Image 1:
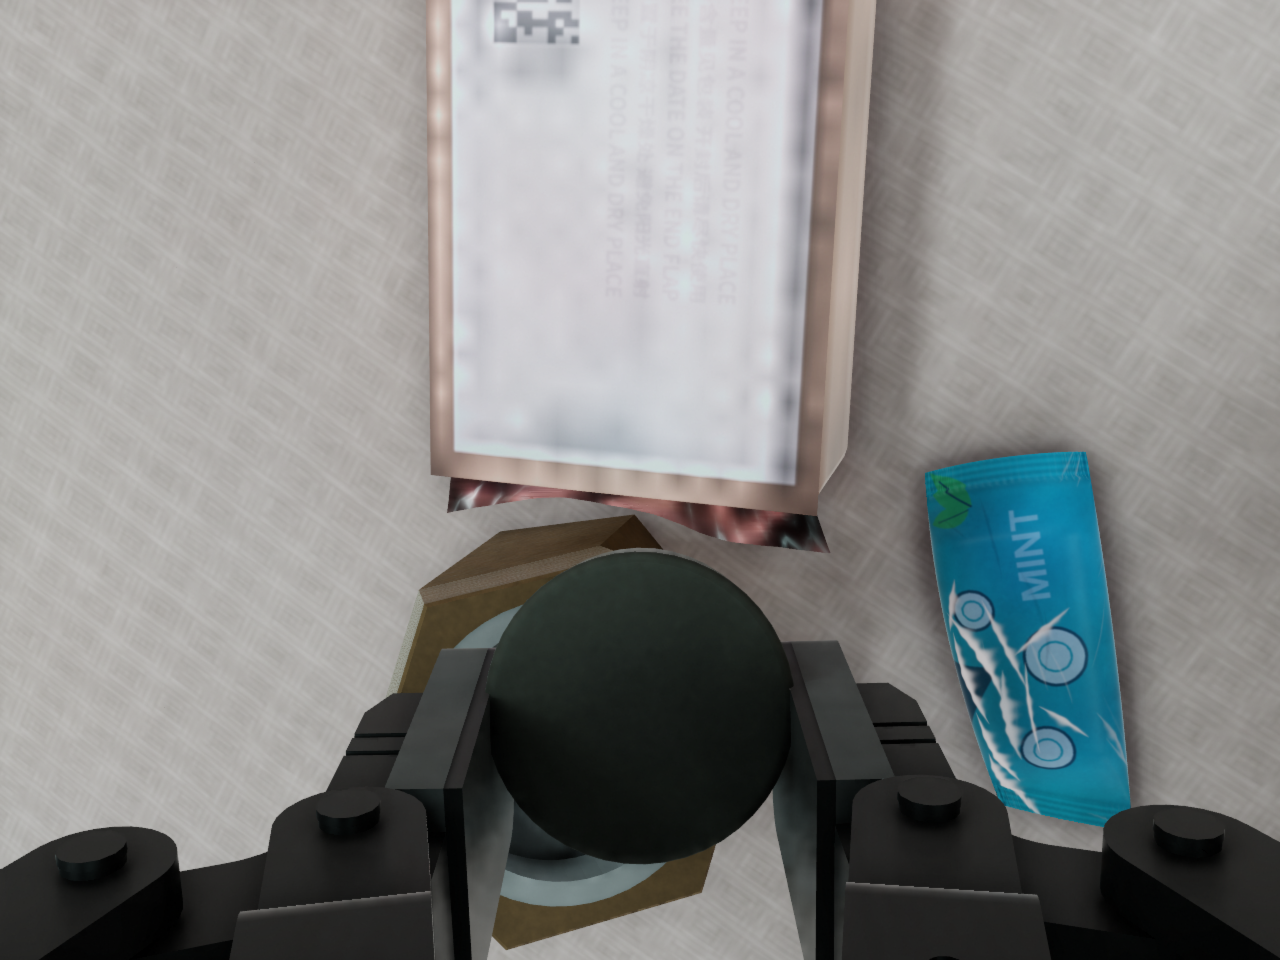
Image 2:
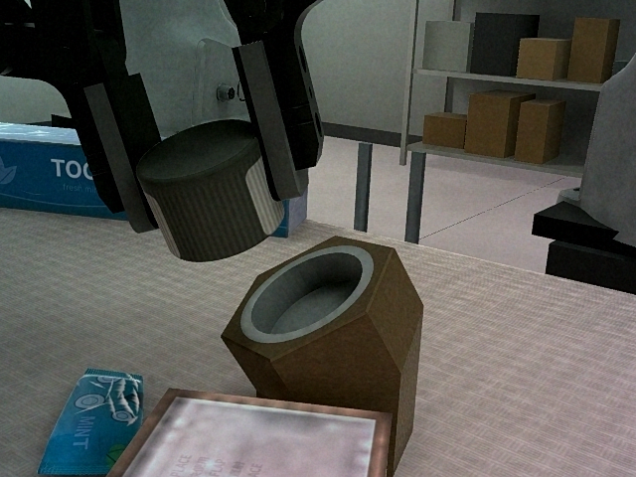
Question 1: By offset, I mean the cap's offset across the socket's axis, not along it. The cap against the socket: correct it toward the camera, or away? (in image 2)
away
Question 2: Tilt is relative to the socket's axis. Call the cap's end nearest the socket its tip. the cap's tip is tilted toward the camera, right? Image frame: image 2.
no
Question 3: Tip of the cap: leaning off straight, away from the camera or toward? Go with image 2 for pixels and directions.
Away
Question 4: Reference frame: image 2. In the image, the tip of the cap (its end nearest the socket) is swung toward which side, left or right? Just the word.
left
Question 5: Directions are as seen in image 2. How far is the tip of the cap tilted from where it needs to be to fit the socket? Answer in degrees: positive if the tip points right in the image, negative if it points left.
-10°
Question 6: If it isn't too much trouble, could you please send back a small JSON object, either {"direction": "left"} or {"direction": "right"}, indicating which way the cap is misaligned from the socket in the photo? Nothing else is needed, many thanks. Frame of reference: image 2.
{"direction": "left"}
